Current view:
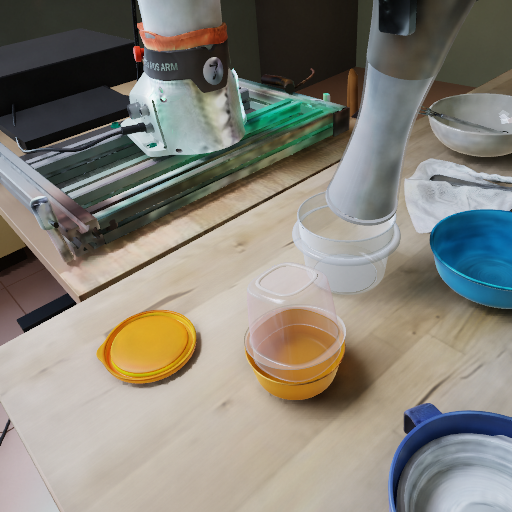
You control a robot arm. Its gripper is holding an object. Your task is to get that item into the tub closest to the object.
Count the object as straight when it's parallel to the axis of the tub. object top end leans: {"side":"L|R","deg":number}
{"side":"R","deg":10}
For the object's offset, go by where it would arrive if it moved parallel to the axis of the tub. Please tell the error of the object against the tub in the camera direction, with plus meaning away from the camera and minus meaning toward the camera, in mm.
+4.0 mm
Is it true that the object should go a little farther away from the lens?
No
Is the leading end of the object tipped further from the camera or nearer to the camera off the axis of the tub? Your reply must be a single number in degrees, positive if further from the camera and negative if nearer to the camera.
12
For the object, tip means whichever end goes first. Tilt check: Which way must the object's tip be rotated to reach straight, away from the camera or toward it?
The tip must be rotated 12° toward the camera.
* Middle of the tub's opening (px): [346, 213]
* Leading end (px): [361, 200]
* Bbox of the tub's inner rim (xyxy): [298, 190, 394, 239]
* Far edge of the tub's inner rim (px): [347, 189]
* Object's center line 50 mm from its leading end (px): [375, 153]
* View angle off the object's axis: 48°
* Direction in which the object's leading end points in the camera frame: [-0.05, 0.63, 0.77]
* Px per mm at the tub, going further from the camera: 0.6
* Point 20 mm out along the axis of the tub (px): [346, 193]
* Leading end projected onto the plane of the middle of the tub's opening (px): [360, 211]
